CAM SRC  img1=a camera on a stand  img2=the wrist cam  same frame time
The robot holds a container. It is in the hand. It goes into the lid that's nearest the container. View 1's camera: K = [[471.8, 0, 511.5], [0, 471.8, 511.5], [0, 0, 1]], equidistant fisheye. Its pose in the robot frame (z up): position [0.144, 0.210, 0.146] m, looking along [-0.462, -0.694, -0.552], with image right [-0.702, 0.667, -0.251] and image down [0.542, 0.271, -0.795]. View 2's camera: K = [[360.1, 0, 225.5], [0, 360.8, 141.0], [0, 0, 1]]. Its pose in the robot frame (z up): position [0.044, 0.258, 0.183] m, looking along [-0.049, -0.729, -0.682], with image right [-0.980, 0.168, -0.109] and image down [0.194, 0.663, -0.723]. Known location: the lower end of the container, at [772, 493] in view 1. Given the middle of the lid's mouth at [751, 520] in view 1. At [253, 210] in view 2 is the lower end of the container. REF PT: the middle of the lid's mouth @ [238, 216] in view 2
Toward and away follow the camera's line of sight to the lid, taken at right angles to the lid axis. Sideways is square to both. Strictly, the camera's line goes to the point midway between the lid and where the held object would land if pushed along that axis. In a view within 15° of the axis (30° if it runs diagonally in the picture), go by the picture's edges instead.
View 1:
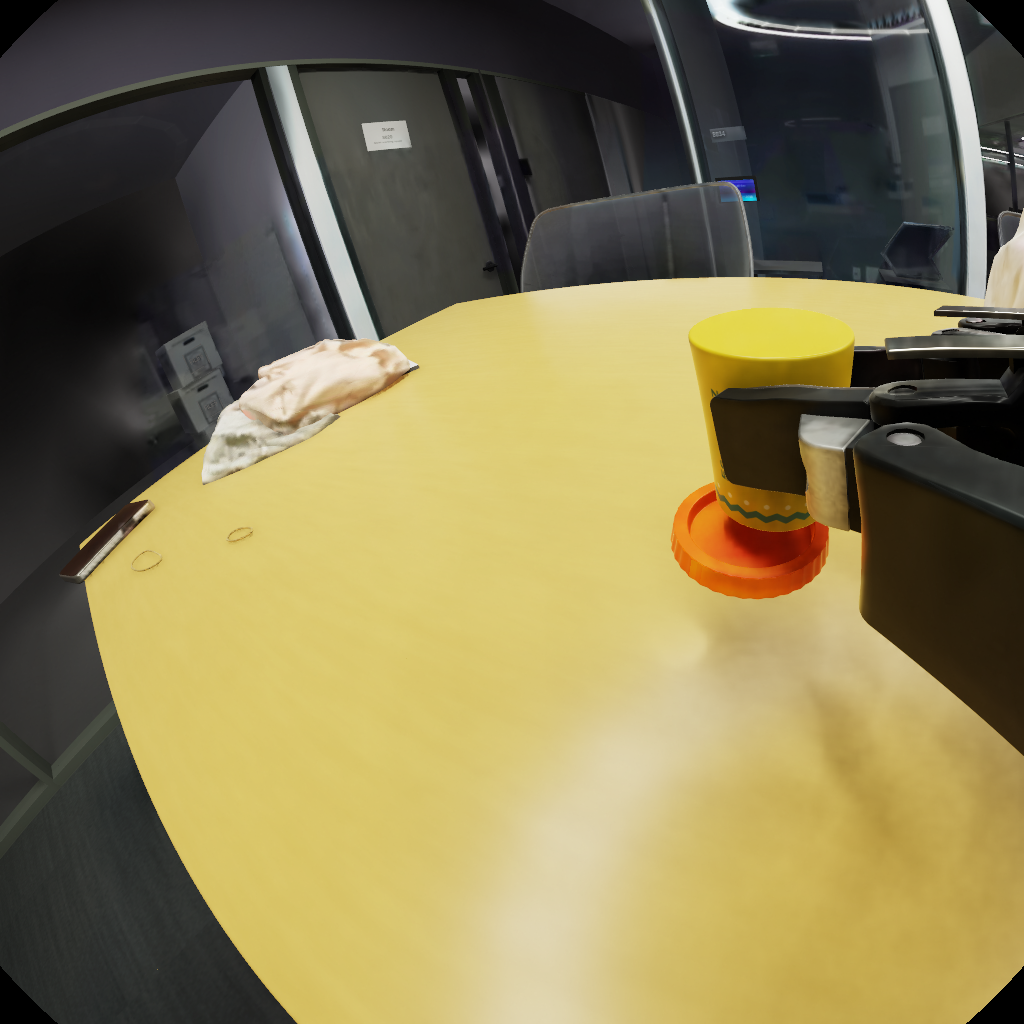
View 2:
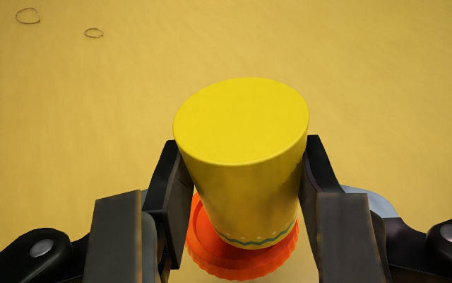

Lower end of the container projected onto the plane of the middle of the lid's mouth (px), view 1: [771, 514]
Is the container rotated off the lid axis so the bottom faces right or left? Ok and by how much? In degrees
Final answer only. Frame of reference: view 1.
Right, 1°
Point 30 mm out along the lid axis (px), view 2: [232, 167]
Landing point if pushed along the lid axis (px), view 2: [254, 221]
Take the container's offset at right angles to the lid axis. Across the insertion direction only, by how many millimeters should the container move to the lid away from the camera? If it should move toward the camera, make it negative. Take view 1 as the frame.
-3.8 mm
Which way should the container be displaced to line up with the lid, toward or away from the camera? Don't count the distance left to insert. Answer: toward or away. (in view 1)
toward
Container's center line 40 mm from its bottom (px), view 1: [773, 362]
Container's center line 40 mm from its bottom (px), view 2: [242, 136]
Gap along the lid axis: 7.6 mm
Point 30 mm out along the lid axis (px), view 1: [754, 430]
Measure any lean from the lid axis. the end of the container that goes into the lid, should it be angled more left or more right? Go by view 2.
left
